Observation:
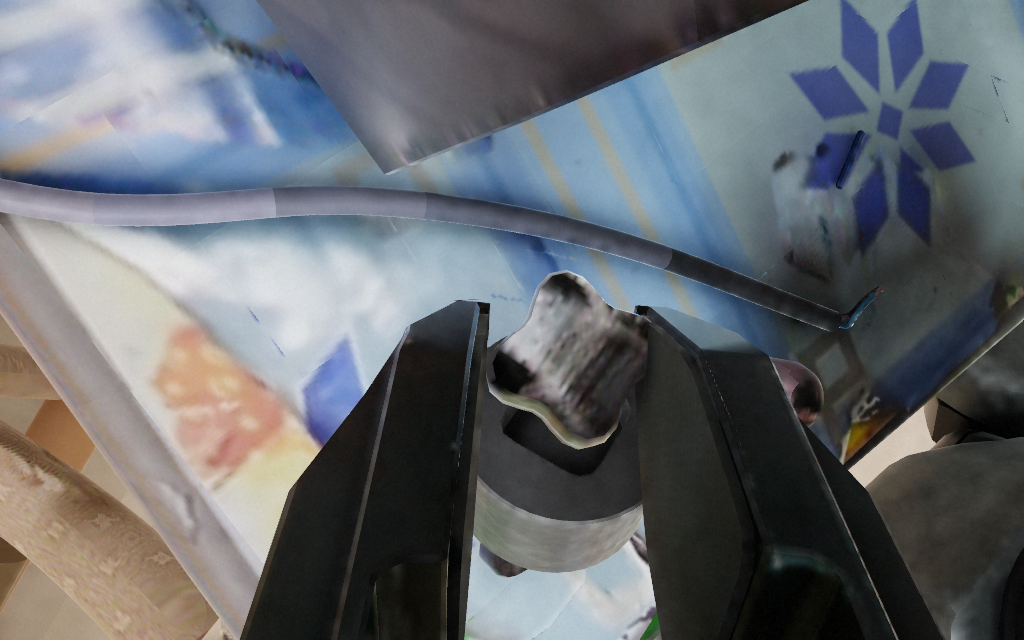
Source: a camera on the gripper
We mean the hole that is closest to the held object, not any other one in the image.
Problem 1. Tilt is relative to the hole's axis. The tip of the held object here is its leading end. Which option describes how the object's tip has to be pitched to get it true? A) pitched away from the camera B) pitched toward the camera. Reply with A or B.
B

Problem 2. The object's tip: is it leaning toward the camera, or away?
away

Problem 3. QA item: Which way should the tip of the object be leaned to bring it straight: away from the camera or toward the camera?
The tip should be leaned 25° toward the camera.

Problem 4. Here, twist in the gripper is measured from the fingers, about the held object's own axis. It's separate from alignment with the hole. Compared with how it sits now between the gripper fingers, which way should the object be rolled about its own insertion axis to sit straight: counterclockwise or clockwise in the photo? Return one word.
counterclockwise

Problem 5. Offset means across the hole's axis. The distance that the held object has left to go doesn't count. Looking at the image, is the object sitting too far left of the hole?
Yes

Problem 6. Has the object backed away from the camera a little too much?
No

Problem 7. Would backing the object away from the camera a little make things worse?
No
